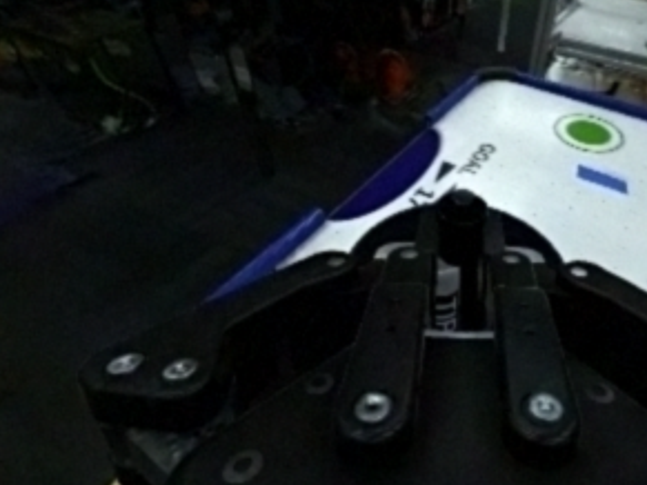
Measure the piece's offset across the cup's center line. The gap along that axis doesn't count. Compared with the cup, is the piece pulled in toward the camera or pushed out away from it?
Pushed out
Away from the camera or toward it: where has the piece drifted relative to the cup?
Away from it
